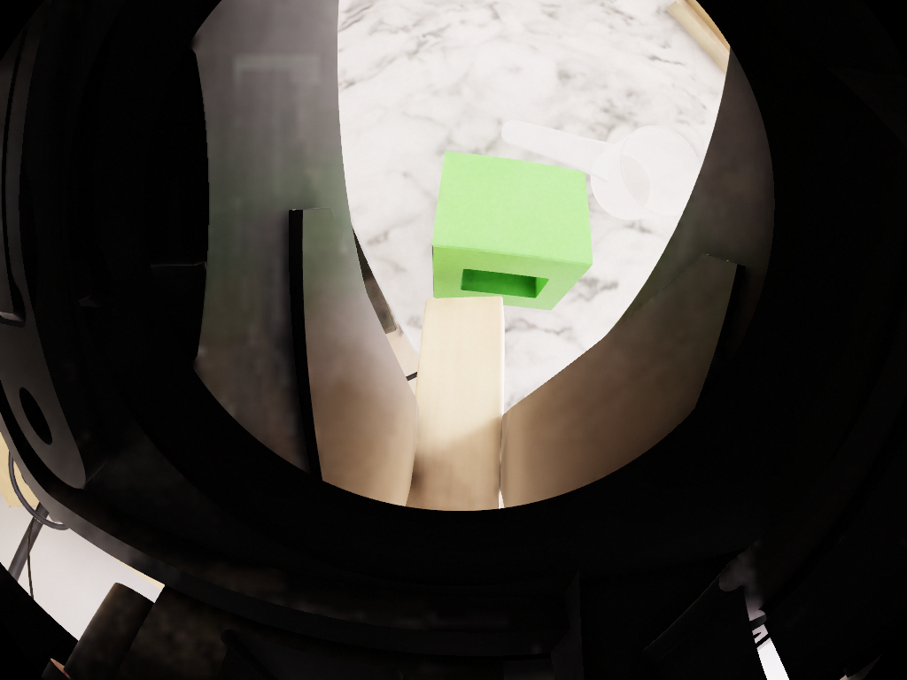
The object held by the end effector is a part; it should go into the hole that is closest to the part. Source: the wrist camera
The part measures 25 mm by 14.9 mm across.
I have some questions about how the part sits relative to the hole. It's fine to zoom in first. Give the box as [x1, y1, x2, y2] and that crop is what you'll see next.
[250, 210, 610, 570]
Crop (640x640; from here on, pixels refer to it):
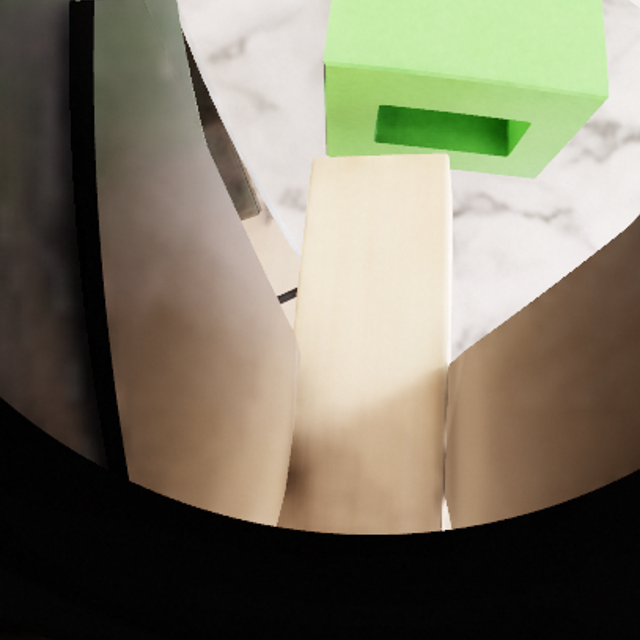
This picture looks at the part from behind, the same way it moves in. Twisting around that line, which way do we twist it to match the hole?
Clockwise.
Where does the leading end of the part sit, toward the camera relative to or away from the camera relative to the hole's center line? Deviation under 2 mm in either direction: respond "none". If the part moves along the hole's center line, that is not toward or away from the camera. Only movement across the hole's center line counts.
Toward
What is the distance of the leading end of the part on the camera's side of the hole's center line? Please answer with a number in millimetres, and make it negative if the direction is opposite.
4
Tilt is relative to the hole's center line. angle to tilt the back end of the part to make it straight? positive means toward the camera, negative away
-12°
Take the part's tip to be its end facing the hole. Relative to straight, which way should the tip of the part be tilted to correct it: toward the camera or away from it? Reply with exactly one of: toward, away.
toward
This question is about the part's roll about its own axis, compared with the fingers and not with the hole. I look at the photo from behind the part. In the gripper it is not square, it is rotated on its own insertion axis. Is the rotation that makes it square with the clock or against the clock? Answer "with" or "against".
with
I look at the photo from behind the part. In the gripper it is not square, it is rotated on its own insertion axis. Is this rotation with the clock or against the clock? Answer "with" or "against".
against
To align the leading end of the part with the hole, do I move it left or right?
Right
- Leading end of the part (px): (384, 175)
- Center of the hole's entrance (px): (448, 132)
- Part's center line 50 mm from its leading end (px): (368, 443)
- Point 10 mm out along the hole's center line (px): (446, 179)
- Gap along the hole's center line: 12 mm
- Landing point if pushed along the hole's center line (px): (389, 119)
